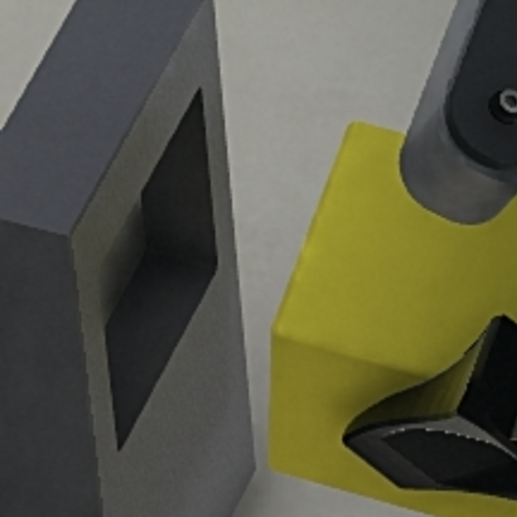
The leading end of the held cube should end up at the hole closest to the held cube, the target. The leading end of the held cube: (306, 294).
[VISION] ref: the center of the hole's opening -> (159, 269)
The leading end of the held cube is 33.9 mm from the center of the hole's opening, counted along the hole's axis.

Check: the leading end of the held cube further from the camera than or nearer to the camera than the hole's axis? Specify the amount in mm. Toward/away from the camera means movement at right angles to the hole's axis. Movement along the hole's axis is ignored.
Further, 5.1 mm
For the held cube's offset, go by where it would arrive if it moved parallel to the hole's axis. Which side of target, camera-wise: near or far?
Far.
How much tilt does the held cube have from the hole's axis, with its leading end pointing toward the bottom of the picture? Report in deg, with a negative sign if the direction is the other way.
-1
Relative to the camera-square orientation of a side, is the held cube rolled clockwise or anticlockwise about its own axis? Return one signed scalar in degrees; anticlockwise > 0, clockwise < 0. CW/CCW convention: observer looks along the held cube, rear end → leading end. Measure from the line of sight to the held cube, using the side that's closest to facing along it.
-31
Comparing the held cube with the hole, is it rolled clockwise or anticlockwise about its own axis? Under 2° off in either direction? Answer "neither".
Anticlockwise
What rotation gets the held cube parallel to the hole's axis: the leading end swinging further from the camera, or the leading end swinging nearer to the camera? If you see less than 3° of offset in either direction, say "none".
Further
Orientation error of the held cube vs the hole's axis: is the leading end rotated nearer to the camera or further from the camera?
Nearer
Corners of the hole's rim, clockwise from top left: (201, 82), (218, 268), (118, 455), (97, 271)
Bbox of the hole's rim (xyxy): [97, 82, 218, 455]
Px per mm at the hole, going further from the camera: 1.3
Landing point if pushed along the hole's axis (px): (169, 259)
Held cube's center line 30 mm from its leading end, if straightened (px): (430, 325)
